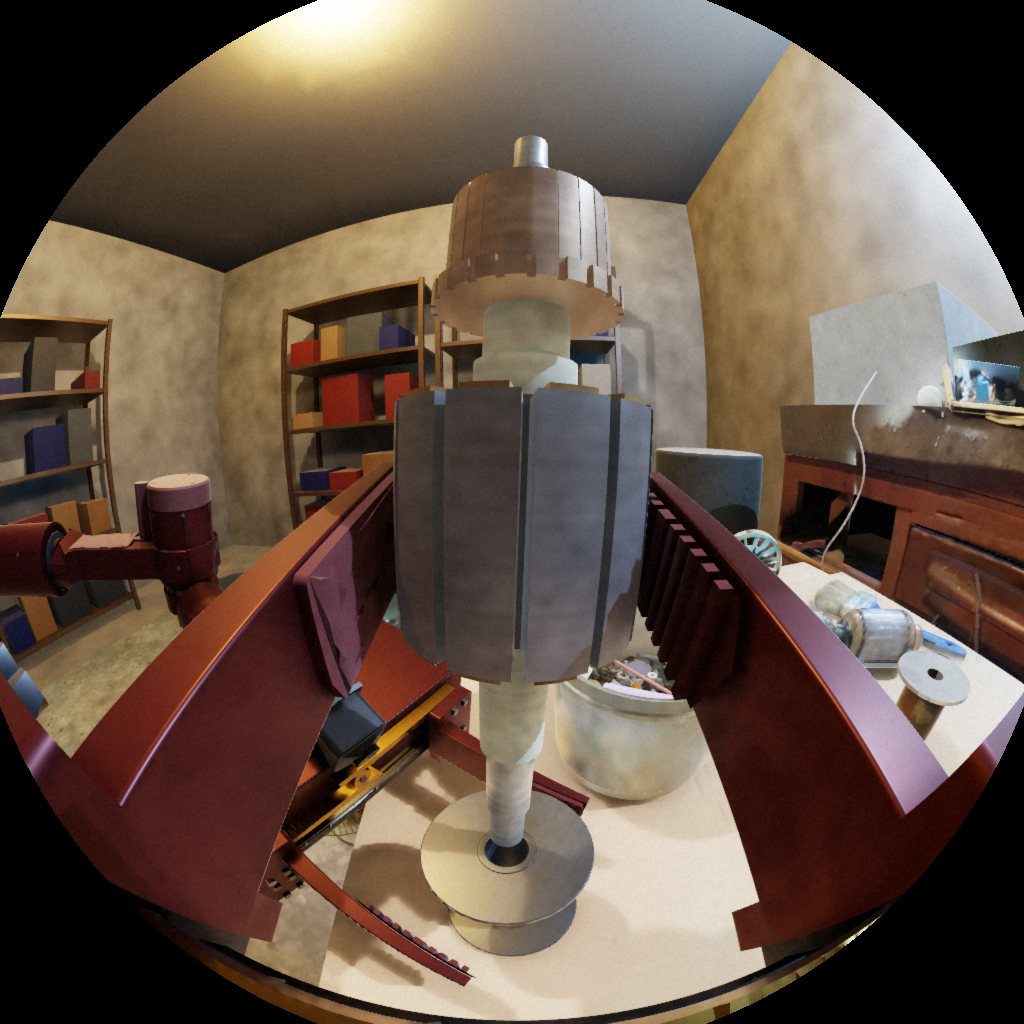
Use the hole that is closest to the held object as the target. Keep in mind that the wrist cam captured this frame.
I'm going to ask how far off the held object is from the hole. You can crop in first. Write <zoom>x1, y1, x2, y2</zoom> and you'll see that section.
<zoom>430, 780, 550, 900</zoom>
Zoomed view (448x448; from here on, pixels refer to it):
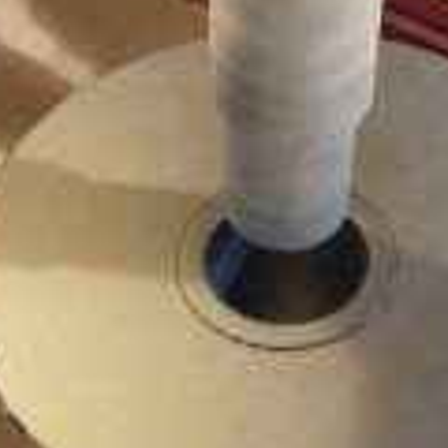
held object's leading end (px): (285, 209)
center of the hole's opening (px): (286, 258)
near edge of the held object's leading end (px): (290, 256)
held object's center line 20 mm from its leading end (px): (292, 81)
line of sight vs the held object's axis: 31°
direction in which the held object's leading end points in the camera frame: [-0.03, 0.99, 0.16]
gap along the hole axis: 6 mm
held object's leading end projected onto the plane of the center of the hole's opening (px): (288, 239)
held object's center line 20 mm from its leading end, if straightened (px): (275, 92)

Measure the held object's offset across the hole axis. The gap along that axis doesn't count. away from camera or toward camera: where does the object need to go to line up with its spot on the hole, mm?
toward camera, 2 mm

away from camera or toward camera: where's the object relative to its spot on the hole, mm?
away from camera, 2 mm

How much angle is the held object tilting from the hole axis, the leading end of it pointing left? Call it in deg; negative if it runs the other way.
4

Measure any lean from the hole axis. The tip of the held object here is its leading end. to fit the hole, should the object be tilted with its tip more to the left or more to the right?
right

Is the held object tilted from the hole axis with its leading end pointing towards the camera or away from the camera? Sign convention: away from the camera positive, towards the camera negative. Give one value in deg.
-3
